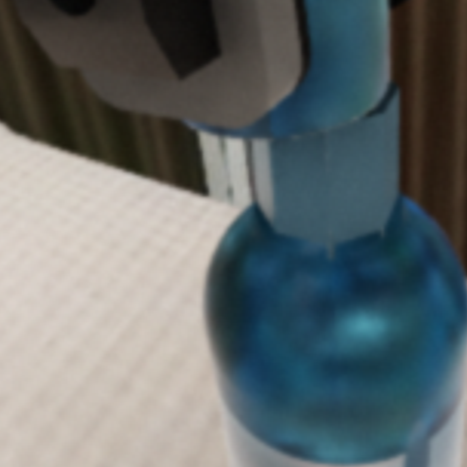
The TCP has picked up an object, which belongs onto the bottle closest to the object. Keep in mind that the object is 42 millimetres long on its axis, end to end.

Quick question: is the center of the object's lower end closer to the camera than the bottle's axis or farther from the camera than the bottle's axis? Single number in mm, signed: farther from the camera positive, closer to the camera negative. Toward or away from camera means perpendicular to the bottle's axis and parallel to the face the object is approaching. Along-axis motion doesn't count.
-7.4
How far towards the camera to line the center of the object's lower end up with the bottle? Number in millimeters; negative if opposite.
-7.4
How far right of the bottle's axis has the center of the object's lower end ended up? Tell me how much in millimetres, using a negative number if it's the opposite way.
-5.2
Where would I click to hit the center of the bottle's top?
(321, 88)
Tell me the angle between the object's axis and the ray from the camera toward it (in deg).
65°
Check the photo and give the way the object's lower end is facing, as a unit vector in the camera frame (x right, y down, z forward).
[0.09, 0.92, 0.39]
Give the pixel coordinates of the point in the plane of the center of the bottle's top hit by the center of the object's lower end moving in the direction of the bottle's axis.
(280, 120)
